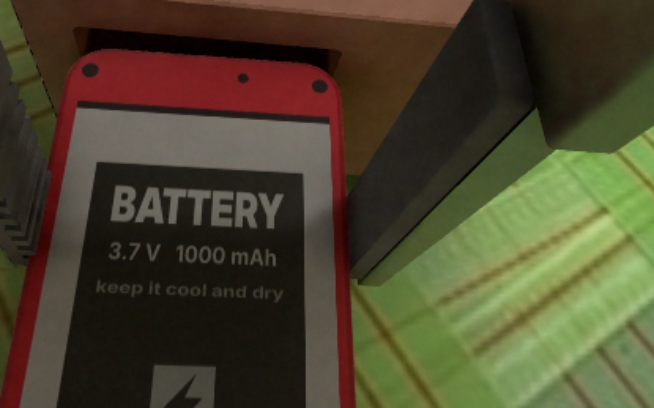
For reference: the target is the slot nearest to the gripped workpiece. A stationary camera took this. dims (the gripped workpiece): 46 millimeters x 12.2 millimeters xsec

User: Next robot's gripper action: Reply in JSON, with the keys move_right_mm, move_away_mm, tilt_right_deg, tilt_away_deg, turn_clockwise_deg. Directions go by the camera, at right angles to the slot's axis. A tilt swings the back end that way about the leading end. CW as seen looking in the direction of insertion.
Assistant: {"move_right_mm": 0.0, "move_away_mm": 0.2, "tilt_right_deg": 0, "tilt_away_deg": 0, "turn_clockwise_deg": 1}
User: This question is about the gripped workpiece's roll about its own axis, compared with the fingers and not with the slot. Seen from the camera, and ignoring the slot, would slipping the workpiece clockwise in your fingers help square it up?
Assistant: Yes
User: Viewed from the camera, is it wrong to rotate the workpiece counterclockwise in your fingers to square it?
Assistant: Yes
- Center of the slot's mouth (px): (209, 58)
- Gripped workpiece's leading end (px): (208, 71)
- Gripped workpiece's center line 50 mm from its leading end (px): (184, 378)
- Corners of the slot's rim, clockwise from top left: (71, 26), (343, 50), (328, 86), (82, 66)
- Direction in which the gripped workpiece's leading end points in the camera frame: [0.01, -0.87, 0.49]
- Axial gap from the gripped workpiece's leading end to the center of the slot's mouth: 3.0 mm
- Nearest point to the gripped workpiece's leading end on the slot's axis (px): (208, 72)
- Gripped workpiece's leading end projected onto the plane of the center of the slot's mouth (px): (209, 57)
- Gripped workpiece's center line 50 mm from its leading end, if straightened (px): (182, 378)
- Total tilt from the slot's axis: 0 degrees
